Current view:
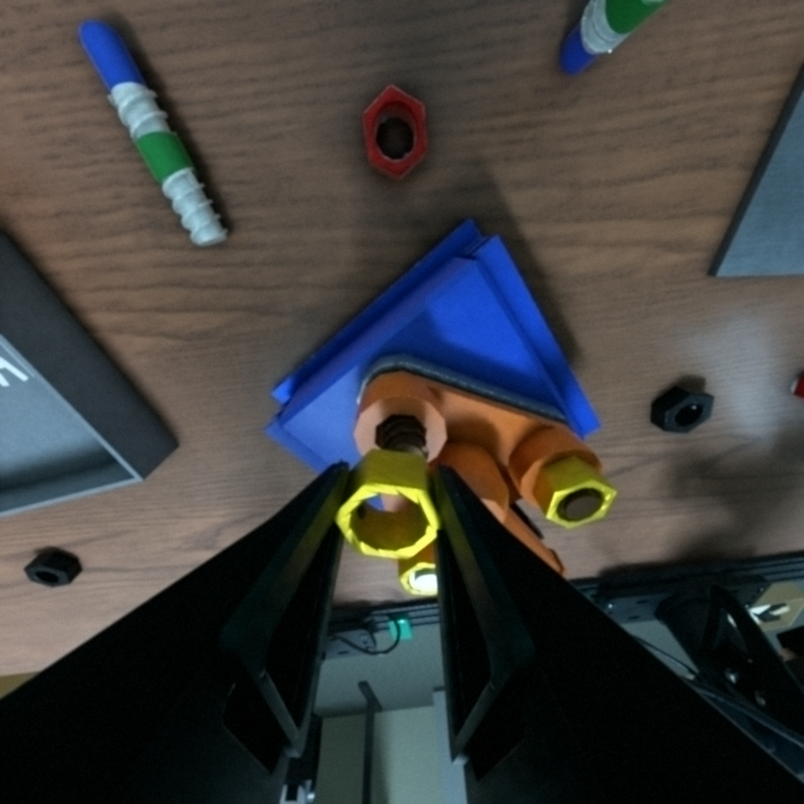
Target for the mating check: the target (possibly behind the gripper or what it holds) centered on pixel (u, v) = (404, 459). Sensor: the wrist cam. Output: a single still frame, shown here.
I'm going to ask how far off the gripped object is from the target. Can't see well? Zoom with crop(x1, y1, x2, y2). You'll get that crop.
crop(320, 420, 480, 580)
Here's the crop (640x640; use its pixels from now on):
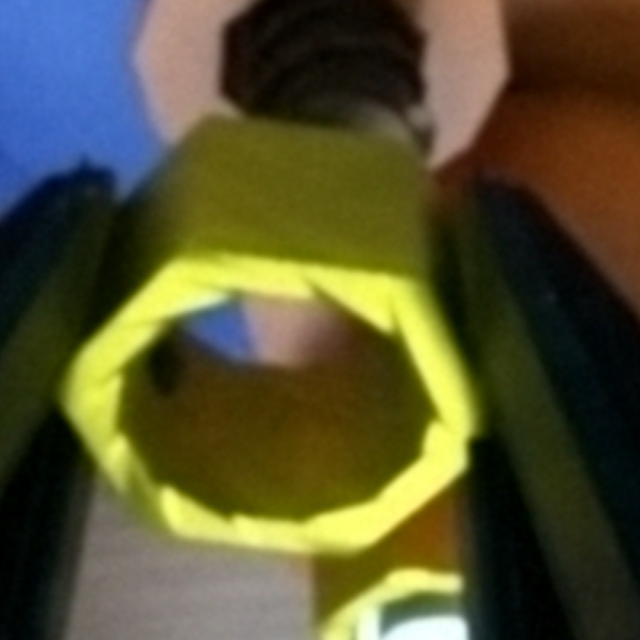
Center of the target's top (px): [338, 159]
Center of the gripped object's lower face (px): [284, 264]
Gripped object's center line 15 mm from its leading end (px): [275, 403]
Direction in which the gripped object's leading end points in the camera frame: [0.01, -0.42, 0.91]
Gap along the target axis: 16 mm
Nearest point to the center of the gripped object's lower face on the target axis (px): [348, 283]
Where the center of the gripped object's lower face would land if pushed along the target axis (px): [282, 140]

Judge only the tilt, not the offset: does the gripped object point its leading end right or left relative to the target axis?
Right

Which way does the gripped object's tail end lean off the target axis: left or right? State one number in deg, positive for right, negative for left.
-3.1

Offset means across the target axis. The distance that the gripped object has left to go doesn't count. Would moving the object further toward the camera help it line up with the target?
No

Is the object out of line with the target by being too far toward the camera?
Yes

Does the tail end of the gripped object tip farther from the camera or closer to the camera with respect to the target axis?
Closer

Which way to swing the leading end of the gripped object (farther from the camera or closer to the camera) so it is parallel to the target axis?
Closer
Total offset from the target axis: 6 mm
